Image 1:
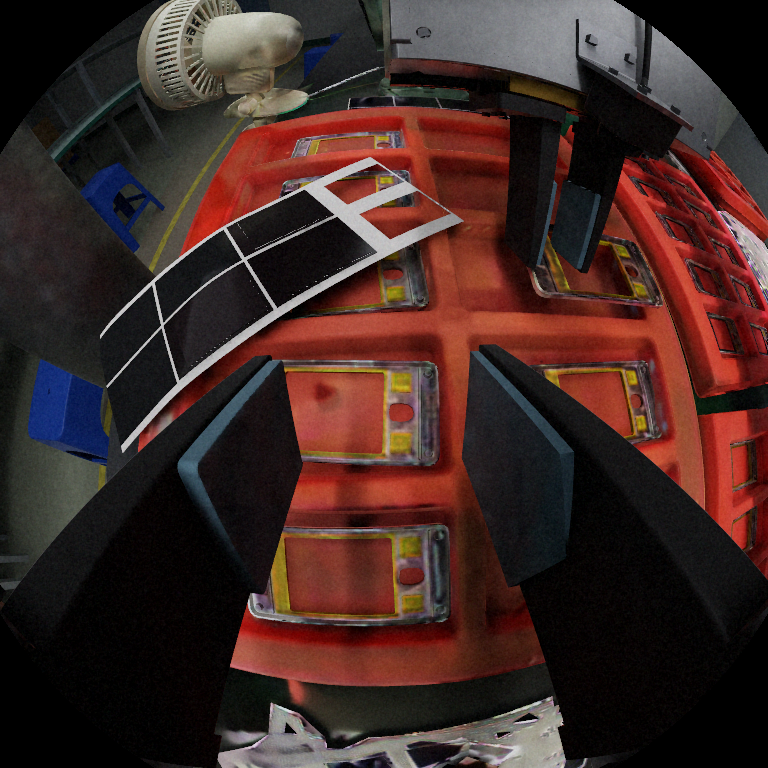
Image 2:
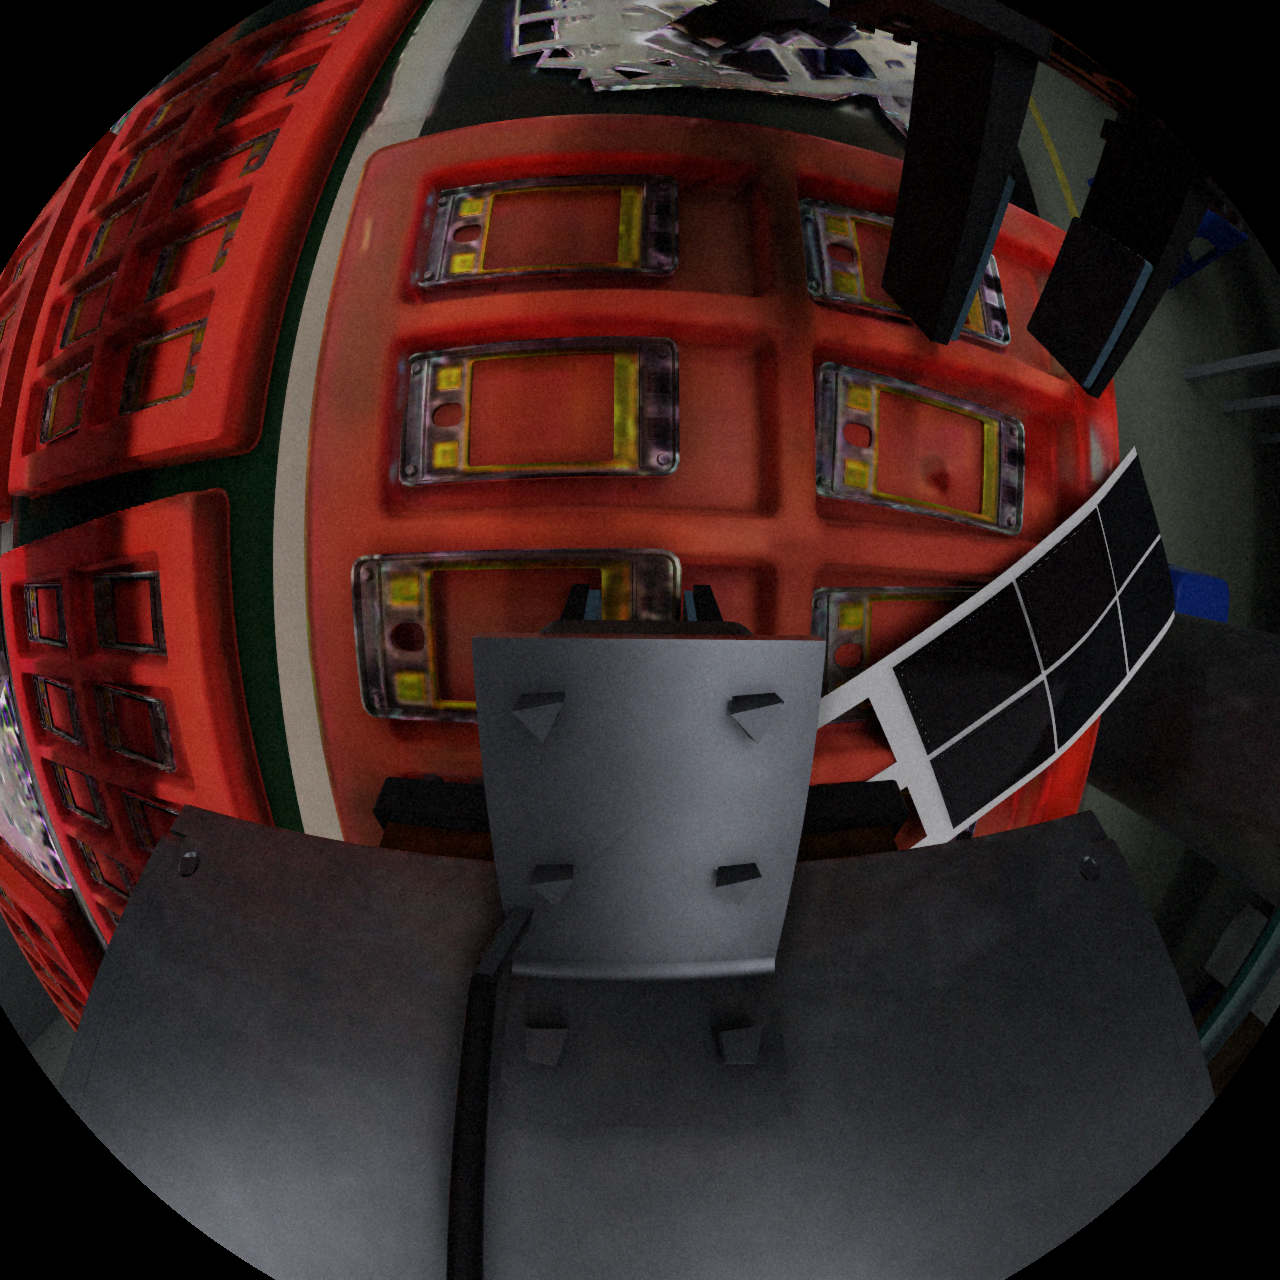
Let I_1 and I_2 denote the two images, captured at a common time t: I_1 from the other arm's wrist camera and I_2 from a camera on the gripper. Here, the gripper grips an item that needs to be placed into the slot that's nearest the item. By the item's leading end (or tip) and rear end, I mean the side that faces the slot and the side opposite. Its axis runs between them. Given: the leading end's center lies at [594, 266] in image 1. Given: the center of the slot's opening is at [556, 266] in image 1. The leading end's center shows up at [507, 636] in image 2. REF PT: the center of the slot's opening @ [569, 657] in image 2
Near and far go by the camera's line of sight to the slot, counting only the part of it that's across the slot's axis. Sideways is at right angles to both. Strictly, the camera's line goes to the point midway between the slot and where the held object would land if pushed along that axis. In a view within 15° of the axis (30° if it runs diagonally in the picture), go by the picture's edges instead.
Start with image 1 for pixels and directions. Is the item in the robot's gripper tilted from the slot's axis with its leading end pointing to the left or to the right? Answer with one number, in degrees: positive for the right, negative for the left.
0
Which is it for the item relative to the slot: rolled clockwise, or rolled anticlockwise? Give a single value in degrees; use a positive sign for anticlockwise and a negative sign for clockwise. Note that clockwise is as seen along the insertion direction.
0
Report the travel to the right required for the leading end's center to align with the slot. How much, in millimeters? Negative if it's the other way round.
-17.1
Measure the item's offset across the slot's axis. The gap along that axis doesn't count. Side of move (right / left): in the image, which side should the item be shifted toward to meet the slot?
Left
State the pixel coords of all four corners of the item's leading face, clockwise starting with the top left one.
[509, 224], [631, 246], [661, 310], [535, 299]
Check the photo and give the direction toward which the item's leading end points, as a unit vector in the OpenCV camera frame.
[0.01, 0.29, 0.96]
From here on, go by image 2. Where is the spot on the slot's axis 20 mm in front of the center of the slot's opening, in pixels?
[560, 672]
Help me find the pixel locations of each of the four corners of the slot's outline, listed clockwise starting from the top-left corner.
[379, 556], [777, 554], [764, 754], [394, 745]
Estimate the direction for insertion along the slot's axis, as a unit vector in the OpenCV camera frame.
[-0.01, -0.18, 0.98]
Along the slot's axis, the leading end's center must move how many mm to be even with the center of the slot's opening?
14.8 mm
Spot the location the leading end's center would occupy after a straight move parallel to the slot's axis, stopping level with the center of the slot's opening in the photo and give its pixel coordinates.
[519, 628]
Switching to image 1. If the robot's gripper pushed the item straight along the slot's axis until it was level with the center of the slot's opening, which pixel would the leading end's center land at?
[582, 281]
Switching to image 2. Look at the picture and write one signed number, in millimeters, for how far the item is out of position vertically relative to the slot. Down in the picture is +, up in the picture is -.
-9.0 mm
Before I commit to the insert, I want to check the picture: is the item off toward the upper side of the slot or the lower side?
It's off toward the upper side in the picture.
